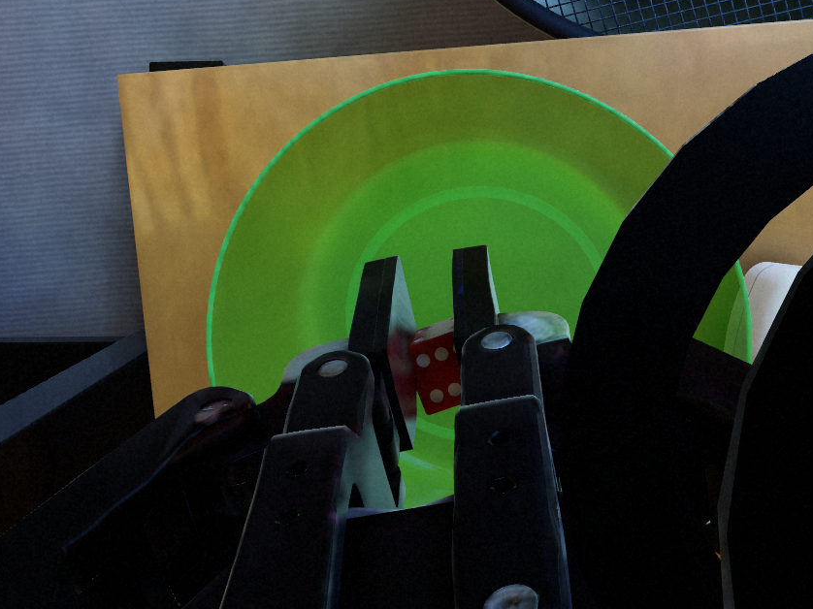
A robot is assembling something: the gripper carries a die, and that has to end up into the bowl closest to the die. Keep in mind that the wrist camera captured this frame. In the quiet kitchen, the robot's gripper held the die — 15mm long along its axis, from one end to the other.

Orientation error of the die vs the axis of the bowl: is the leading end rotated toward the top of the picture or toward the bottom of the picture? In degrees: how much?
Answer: 2° up

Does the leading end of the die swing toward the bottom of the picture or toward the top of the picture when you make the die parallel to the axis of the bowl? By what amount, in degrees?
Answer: 2° down

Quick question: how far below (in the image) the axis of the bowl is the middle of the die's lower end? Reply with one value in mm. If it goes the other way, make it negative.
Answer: -0.4

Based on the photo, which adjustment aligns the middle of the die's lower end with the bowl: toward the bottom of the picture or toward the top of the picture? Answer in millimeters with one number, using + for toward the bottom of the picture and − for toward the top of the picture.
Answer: +0.4

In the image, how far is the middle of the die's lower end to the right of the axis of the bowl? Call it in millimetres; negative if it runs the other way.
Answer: -5.2

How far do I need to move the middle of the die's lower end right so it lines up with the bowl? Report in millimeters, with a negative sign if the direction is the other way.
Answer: +5.2

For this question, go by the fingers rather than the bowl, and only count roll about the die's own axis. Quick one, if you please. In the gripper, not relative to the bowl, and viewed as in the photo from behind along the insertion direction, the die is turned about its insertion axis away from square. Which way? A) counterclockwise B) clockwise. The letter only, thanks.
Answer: A
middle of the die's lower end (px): x=451, y=352
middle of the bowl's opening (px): x=477, y=347
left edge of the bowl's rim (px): x=206, y=346
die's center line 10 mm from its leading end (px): x=449, y=365
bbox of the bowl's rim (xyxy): [211, 74, 746, 605]
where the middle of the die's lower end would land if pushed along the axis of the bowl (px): x=453, y=345
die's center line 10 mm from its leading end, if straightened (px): x=449, y=363
